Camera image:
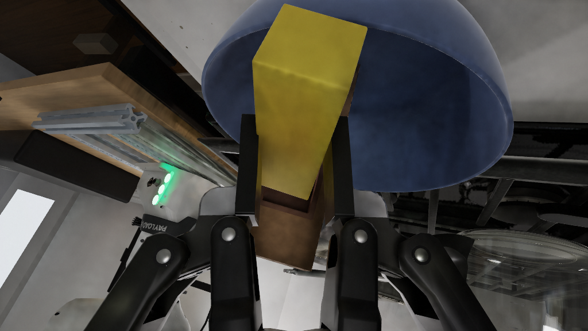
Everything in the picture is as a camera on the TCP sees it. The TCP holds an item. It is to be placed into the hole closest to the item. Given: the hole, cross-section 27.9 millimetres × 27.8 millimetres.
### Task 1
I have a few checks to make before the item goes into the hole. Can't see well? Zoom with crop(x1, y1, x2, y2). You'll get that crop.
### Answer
crop(180, 0, 470, 290)
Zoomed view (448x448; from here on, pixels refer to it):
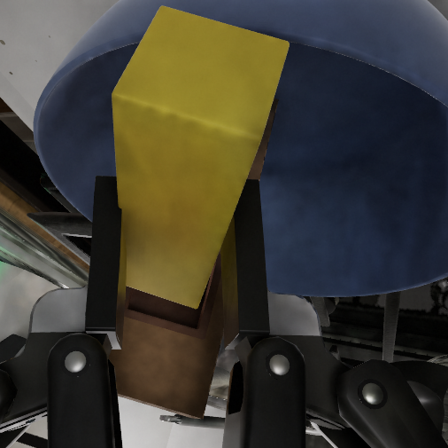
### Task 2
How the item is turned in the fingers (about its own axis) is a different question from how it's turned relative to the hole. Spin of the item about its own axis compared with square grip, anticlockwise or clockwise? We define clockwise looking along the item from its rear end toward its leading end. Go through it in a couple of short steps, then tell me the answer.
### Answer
Across its leading end, its midline runs from (135, 252) to (208, 275)
Square in the fingers, that would run from (133, 262) to (209, 265)
So it's rolled about 18° clockwise
=> Clockwise
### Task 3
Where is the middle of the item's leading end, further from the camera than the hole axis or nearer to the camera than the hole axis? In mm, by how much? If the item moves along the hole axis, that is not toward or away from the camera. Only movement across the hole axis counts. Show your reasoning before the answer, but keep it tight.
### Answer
Leading end at (171, 264), hole at (172, 283)
Gap along the axis ≈ 14.8 mm
Pushed straight in, it lands at (168, 276)
Its miss has a component of 5.5 px further from the camera
Scale that way ≈ 2.56 px/mm
Offset = 5.5 / 2.56 = 2.1 mm
=> 2.1 mm further
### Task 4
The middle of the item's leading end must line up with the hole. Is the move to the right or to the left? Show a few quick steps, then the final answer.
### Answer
Leading end at (171, 264), hole at (172, 283)
Gap along the axis ≈ 14.8 mm
Pushed straight in, it lands at (168, 276)
Its miss has a component of 4.9 px to the left
Scale that way ≈ 2.68 px/mm
Offset = 4.9 / 2.68 = 1.8 mm
=> Right
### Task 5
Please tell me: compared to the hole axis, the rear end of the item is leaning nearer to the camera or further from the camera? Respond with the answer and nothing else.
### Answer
Further
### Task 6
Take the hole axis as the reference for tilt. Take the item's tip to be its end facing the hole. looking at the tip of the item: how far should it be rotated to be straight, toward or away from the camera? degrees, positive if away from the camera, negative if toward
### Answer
+7°
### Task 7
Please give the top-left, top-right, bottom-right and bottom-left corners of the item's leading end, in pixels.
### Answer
(148, 222), (217, 244), (197, 310), (122, 285)
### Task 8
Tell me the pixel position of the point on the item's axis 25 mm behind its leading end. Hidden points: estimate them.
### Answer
(178, 226)
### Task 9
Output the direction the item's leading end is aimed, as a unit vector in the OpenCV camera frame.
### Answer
[-0.09, 0.45, 0.89]
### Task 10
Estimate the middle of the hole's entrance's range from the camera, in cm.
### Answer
16.0 cm
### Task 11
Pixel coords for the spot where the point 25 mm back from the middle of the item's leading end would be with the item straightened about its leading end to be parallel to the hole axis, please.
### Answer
(178, 235)
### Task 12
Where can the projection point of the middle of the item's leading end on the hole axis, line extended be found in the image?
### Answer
(175, 271)
